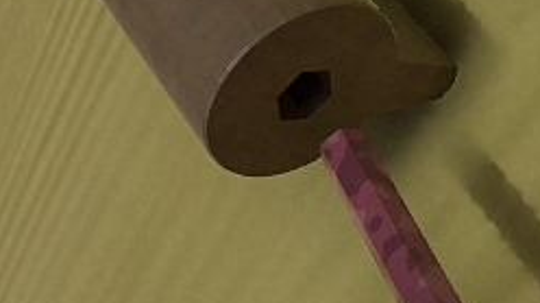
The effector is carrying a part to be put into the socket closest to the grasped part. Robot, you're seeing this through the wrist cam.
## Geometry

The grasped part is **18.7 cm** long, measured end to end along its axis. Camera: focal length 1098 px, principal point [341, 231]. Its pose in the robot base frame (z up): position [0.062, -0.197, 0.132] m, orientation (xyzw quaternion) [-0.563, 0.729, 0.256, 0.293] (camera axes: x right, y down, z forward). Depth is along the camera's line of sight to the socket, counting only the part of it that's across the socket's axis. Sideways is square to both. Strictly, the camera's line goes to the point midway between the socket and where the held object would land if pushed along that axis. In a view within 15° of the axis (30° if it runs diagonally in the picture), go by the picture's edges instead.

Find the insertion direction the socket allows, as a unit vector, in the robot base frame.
[0.85, 0.53, 0.00]
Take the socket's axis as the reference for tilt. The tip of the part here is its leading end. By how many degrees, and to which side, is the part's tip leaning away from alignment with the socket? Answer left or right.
7.2 degrees, right
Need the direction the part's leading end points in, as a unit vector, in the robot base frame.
[0.85, 0.50, -0.18]
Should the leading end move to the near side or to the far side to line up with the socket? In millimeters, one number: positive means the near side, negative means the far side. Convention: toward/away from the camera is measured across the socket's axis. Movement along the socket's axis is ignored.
2.4
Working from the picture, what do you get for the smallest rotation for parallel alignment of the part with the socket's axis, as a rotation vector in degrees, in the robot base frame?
[5, -9, 2]
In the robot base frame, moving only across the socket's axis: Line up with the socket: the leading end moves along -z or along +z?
+z
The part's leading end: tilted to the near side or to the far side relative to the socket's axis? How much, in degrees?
7.6° to the far side
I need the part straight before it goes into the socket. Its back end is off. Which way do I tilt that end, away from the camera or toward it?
Away from the camera.
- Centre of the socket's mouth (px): [304, 95]
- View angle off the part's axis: 49.8°
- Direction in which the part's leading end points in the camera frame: [-0.37, -0.71, 0.59]
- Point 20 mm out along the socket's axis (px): [382, 193]
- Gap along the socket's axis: 8.8 mm
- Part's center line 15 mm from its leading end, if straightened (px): [402, 222]
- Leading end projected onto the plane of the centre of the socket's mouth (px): [309, 104]
